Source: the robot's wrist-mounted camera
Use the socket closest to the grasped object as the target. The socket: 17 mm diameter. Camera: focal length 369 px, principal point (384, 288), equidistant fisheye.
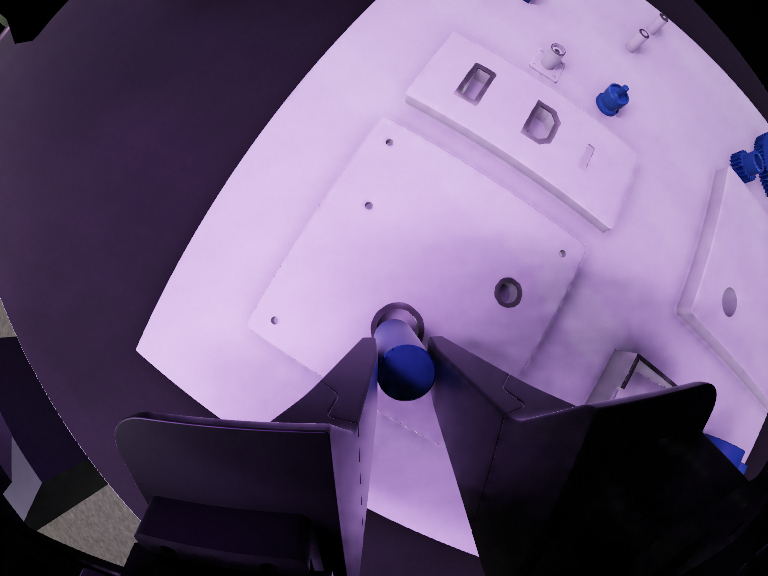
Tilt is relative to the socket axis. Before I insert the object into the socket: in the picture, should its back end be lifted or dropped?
Lifted

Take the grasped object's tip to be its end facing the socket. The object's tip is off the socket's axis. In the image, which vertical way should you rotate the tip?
Down

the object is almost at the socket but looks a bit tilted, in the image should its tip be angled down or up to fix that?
its tip should be angled down.

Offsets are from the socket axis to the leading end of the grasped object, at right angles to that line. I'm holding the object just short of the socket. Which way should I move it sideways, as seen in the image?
Right.

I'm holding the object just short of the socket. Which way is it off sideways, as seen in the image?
Left.

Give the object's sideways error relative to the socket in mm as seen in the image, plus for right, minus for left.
-2 mm

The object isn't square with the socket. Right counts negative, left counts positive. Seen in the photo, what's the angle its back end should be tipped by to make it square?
2°

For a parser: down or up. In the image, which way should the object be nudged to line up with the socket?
up
